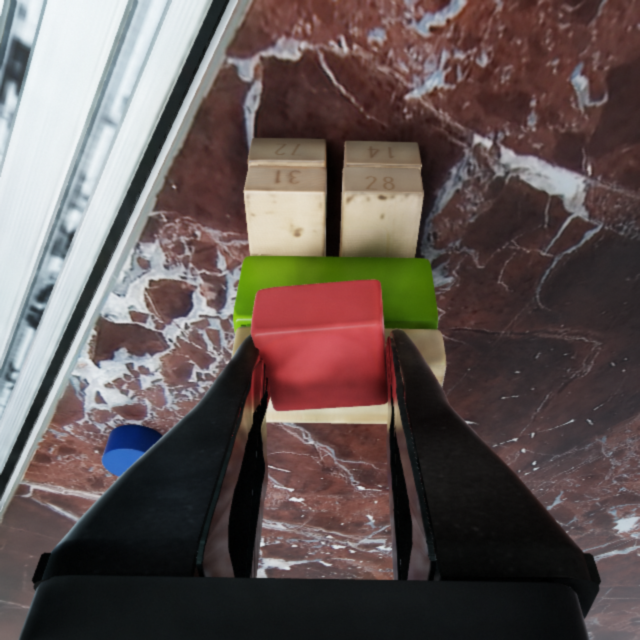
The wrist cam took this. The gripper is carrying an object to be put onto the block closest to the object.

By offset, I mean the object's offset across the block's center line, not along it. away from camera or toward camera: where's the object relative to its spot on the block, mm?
toward camera, 30.0 mm

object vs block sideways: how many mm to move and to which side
3.8 mm, right

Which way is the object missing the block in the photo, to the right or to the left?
It's missing it to the left.

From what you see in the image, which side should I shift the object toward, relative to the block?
The right

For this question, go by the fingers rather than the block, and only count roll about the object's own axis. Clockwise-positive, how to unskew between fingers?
+7°

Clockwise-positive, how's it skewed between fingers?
-7°

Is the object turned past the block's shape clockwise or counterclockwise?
counterclockwise

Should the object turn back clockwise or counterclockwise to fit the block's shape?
clockwise
